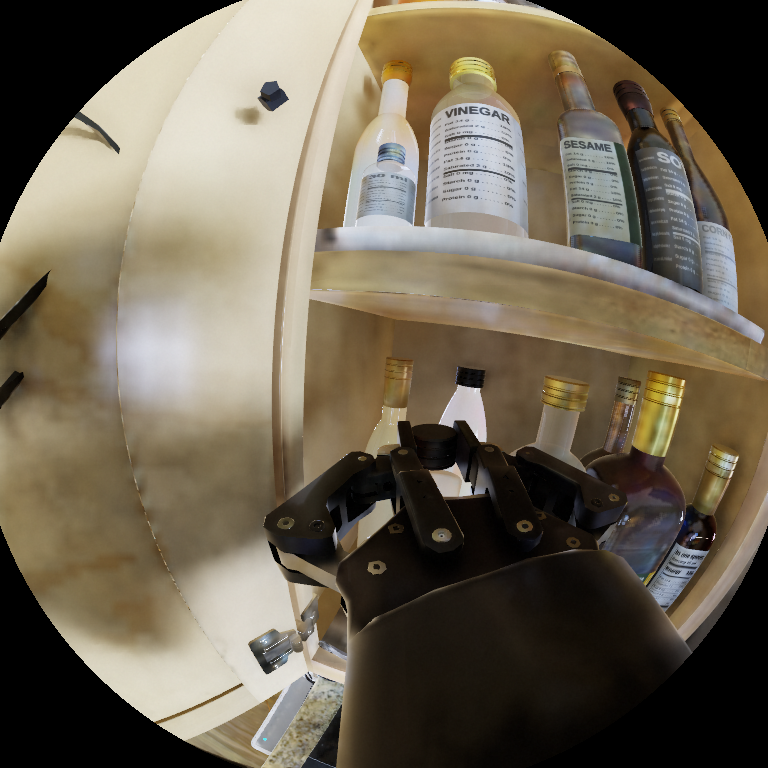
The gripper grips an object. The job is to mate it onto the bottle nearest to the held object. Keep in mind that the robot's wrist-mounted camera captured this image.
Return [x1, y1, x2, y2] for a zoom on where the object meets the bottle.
[380, 400, 490, 510]
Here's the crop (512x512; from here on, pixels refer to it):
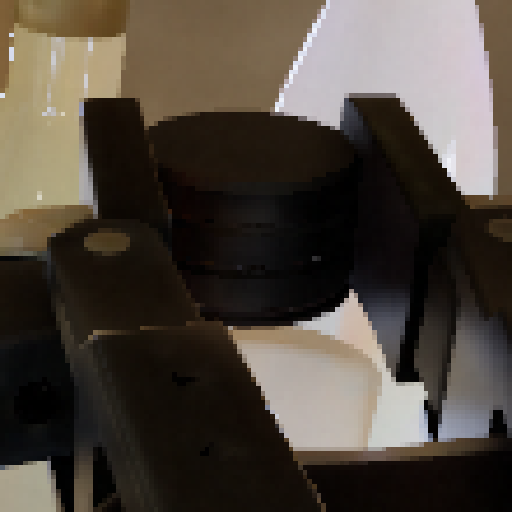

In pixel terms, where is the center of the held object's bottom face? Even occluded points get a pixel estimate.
(239, 278)

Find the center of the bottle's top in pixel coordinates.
(291, 367)

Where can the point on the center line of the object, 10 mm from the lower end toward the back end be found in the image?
(244, 208)

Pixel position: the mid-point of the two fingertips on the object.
(237, 166)

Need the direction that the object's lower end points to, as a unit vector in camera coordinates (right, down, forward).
[0.00, 0.98, 0.18]

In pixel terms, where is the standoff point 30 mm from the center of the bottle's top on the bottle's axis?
(329, 163)

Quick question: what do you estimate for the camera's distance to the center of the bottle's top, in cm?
18.1 cm

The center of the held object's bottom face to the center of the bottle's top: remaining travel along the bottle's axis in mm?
12 mm

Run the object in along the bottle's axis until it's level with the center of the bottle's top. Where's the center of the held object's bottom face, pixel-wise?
(225, 358)

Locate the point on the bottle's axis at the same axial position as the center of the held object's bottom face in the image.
(307, 287)

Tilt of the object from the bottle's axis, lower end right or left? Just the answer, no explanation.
Right

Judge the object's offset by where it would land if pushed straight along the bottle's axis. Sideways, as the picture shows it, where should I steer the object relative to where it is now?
Further right

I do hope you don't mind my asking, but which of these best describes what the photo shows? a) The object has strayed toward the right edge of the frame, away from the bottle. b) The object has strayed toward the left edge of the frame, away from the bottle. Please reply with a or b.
b
